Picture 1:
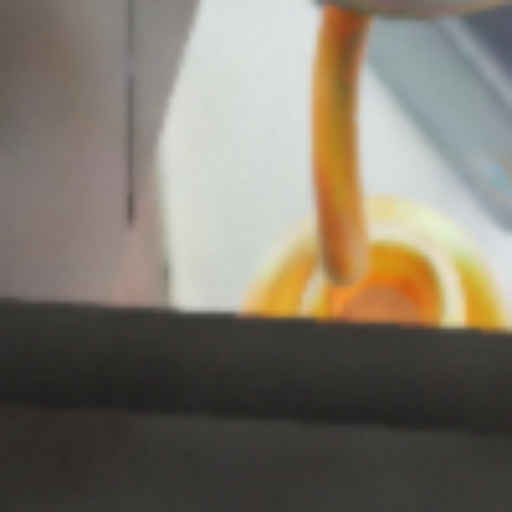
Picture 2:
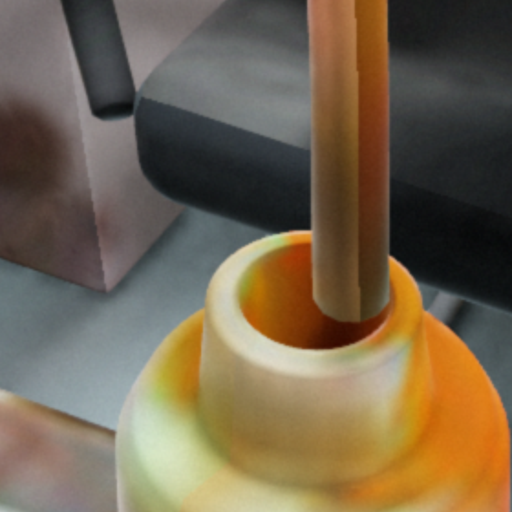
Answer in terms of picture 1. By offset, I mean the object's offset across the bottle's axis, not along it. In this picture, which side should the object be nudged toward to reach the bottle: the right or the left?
It should be nudged toward the right.
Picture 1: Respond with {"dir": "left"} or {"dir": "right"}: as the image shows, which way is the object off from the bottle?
{"dir": "left"}
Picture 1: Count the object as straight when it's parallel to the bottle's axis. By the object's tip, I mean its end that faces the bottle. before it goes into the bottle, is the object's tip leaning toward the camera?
yes
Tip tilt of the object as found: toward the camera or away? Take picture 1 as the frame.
As found, the tip is tilted 7° toward the camera.
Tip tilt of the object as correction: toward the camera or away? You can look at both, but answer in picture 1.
As correction, the tip should be tilted 7° away from the camera.
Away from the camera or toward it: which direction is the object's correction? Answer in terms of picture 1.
Toward the camera.
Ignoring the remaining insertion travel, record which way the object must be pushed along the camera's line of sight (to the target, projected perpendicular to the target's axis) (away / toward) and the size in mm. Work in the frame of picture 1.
Toward, 1.3 mm
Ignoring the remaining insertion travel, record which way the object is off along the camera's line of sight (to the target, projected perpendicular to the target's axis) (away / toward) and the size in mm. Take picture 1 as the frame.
Away, 1.3 mm
